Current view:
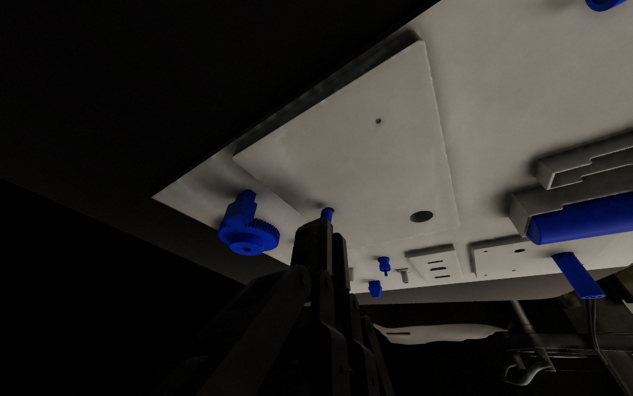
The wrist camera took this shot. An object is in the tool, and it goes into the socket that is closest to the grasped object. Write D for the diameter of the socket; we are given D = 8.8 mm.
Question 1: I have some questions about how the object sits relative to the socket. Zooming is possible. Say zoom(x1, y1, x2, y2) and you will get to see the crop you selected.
zoom(280, 160, 380, 260)
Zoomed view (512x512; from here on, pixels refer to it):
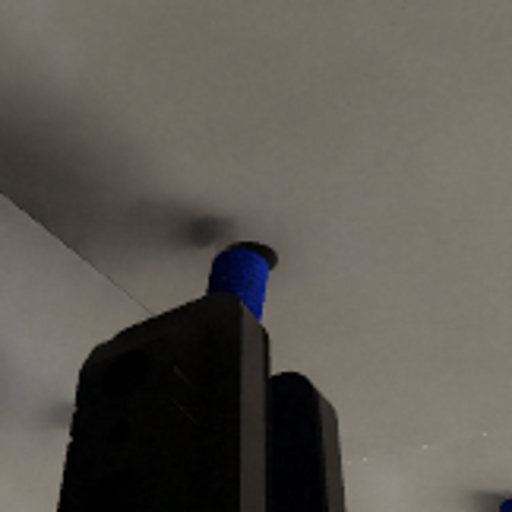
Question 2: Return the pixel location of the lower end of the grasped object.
(240, 266)
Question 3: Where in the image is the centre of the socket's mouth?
(247, 259)
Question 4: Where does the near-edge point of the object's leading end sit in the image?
(240, 248)
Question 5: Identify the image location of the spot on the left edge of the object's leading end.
(212, 263)
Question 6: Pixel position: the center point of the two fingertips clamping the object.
(217, 413)
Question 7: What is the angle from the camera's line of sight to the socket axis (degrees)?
56°
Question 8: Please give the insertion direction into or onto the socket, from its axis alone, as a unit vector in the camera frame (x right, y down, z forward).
[0.04, -0.79, 0.61]
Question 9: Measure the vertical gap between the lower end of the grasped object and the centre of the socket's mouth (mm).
5.4 mm
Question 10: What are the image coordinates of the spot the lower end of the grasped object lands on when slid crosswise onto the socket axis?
(247, 290)
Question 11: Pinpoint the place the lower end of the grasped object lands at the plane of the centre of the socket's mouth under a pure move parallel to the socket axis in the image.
(240, 235)
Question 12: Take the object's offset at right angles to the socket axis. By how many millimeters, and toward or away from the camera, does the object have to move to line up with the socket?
6.2 mm away from the camera.
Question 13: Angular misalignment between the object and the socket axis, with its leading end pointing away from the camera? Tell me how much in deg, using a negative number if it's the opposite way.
5
